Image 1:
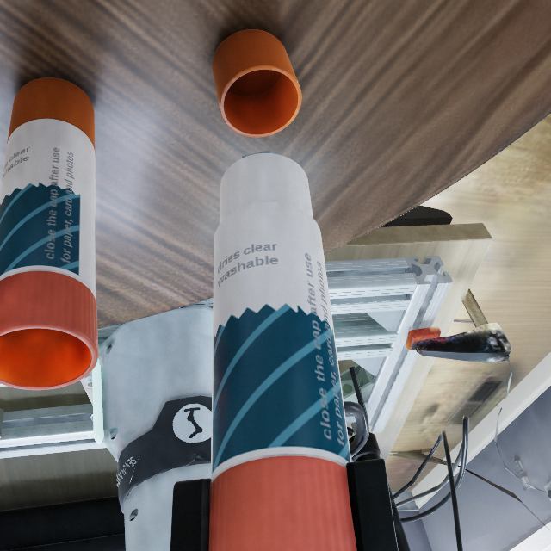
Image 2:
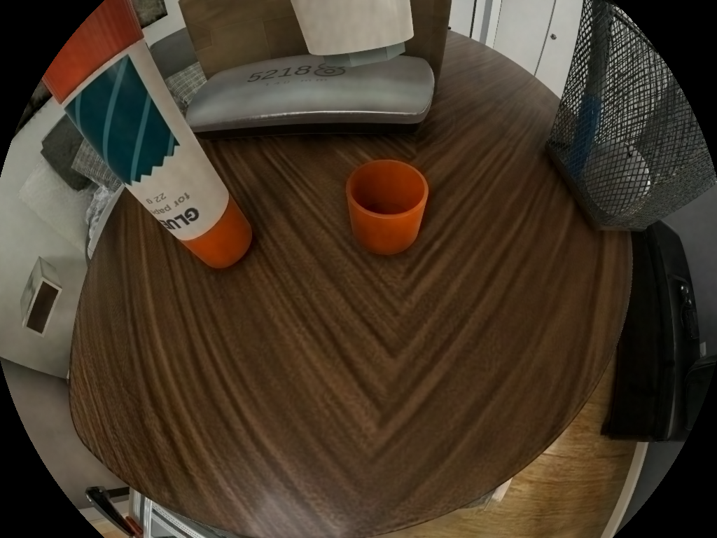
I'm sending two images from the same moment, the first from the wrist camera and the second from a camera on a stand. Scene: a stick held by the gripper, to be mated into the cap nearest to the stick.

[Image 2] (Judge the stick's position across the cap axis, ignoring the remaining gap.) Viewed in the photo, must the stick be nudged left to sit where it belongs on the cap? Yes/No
No

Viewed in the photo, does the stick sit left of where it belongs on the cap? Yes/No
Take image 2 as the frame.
Yes

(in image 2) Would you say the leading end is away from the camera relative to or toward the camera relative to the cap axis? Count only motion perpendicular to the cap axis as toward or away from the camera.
Away

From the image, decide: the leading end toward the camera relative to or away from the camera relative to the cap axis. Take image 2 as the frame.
Away

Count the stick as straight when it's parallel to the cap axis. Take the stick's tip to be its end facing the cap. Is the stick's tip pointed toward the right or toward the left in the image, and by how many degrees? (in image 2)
Toward the right, 8°
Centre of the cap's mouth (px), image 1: [261, 103]
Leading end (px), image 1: [264, 178]
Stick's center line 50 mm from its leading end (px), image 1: [272, 330]
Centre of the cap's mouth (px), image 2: [387, 185]
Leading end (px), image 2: [363, 53]
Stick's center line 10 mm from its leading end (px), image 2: [354, 15]
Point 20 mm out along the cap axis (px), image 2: [389, 133]
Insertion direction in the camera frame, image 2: [0.06, 0.43, 0.90]
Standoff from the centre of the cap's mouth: 40.8 mm
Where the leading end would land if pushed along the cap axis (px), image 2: [369, 174]
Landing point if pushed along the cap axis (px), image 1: [241, 92]
